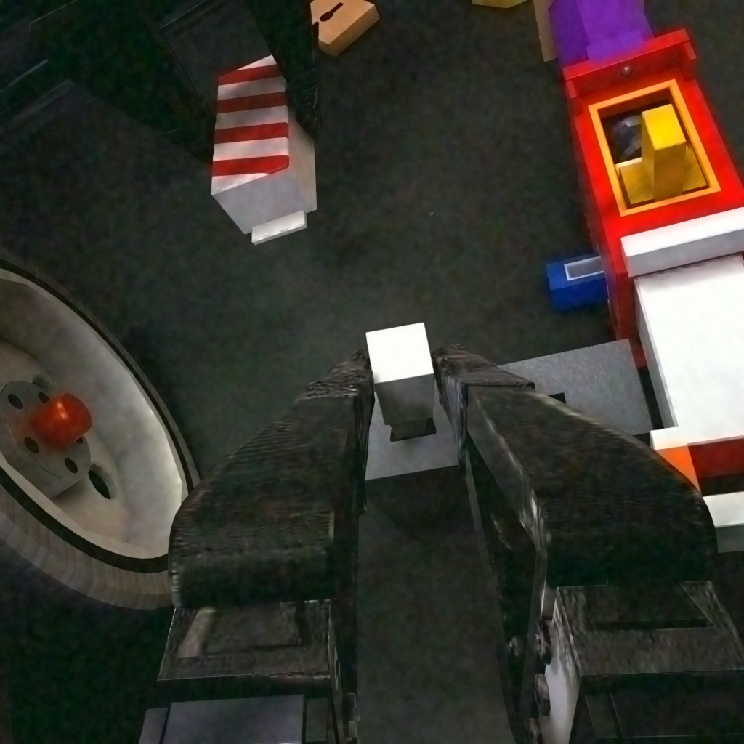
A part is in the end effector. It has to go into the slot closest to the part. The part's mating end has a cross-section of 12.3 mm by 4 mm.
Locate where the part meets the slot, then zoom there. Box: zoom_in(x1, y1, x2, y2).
zoom_in(320, 340, 480, 500)
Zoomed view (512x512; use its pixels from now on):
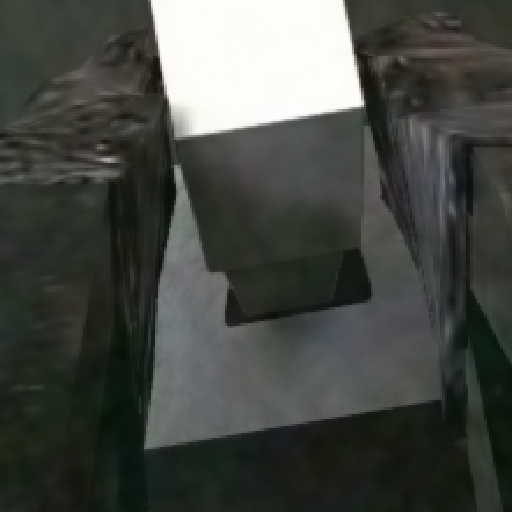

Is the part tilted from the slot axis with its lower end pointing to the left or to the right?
left

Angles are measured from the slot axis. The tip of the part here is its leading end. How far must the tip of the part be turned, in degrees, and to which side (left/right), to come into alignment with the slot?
16 degrees, right

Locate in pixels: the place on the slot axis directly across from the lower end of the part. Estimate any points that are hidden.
(282, 265)

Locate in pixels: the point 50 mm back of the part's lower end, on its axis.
(264, 118)

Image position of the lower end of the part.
(285, 289)

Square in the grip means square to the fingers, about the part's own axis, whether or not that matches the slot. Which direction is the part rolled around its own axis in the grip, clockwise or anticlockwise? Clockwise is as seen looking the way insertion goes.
anticlockwise

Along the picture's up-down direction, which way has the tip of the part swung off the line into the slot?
Upward

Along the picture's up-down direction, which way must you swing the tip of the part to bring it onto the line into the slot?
Downward

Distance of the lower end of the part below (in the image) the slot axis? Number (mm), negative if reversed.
3

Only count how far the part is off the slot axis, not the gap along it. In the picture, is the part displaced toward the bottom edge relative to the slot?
Yes

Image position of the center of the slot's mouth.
(296, 283)

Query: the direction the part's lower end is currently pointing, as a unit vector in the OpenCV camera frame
[0.09, 0.33, 0.94]

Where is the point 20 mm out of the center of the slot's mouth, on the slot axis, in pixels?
(228, 194)

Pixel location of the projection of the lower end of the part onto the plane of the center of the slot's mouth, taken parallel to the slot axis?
(298, 306)

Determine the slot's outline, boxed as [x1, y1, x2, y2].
[224, 241, 371, 326]

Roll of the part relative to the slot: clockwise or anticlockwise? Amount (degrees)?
anticlockwise, 5°

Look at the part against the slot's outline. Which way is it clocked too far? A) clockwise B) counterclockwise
B

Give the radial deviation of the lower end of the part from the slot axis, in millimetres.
3 mm
